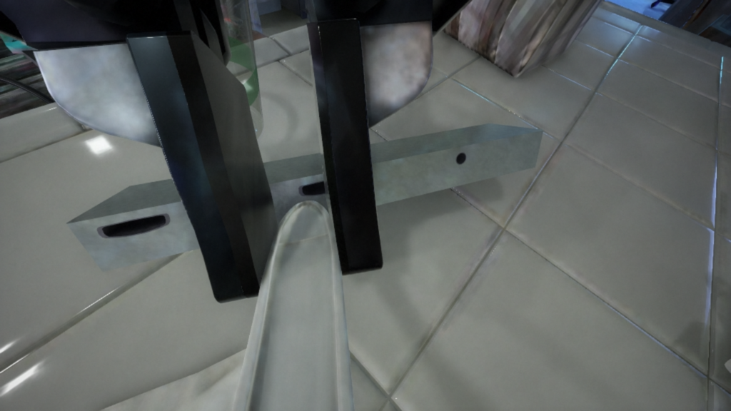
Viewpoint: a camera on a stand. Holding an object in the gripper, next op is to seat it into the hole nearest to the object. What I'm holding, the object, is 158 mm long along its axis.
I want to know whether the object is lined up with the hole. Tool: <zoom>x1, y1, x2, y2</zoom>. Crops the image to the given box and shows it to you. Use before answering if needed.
<zoom>210, 160, 430, 380</zoom>
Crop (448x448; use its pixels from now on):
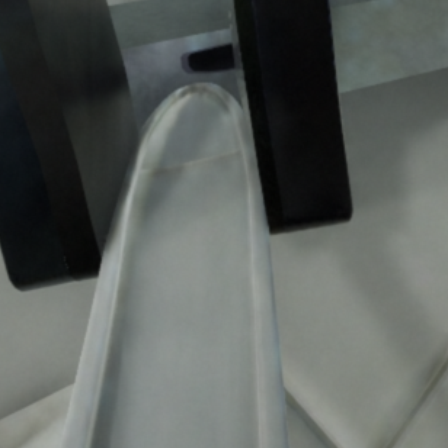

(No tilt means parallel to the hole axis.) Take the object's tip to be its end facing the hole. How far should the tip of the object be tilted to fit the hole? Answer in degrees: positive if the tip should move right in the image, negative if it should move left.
-5°

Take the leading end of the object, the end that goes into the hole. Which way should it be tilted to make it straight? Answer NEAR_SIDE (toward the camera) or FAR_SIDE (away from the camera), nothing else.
NEAR_SIDE

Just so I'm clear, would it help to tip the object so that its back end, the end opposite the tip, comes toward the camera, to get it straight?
No
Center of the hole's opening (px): [234, 55]
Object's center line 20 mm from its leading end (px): [191, 151]
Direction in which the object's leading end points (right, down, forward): [-0.21, -0.34, 0.92]
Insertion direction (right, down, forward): [-0.31, -0.39, 0.87]
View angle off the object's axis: 19 degrees
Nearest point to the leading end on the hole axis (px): [244, 74]
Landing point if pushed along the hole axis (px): [190, 68]
